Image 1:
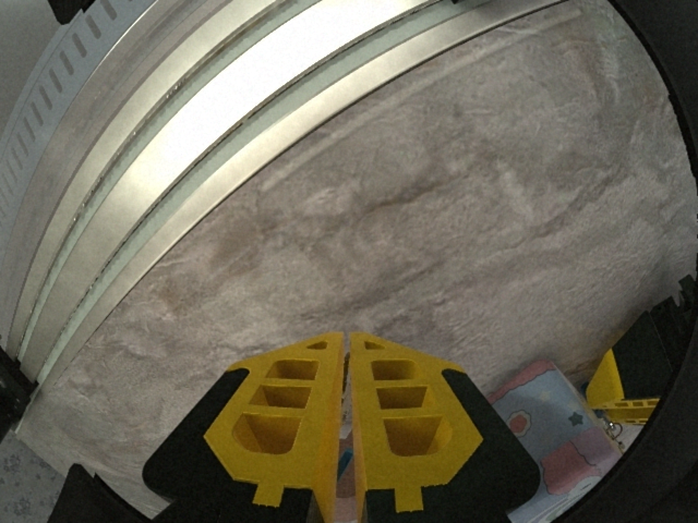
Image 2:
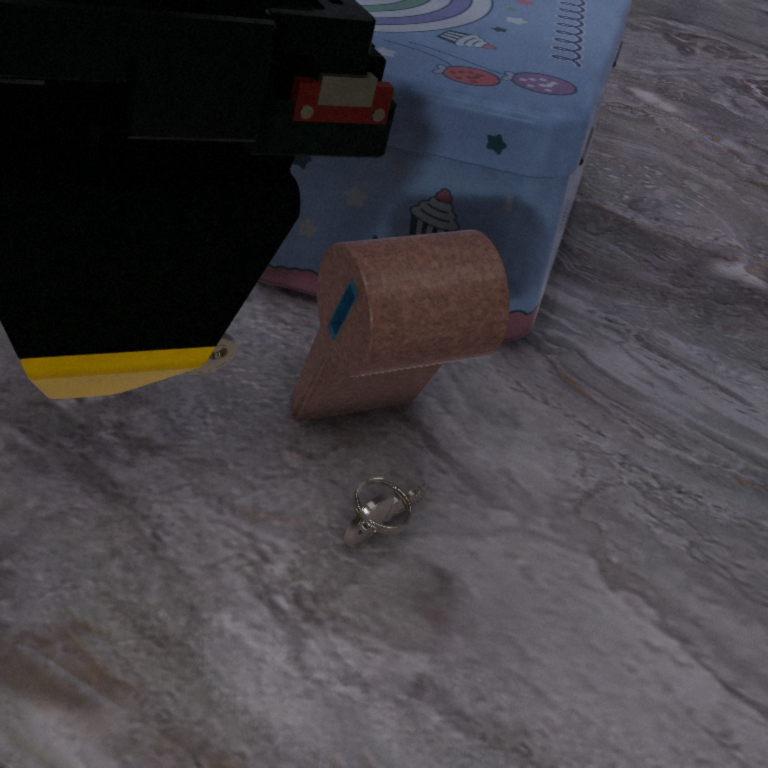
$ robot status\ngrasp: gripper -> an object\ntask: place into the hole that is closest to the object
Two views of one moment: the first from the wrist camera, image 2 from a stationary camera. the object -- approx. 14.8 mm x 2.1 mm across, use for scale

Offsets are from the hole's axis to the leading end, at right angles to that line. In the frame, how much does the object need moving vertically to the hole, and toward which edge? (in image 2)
4.4 mm, toward the top edge
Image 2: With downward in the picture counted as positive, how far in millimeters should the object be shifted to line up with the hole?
-4.4 mm
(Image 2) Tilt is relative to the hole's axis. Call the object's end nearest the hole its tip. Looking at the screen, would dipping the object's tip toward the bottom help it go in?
Yes
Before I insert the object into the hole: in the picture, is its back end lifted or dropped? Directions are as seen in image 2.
Dropped
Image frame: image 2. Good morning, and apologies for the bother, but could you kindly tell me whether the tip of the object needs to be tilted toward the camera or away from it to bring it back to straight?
Away
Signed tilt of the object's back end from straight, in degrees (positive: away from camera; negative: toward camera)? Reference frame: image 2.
+13°
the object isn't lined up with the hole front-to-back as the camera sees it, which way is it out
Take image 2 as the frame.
back, away from the camera
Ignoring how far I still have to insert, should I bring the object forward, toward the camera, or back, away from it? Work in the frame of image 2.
I should bring it forward.
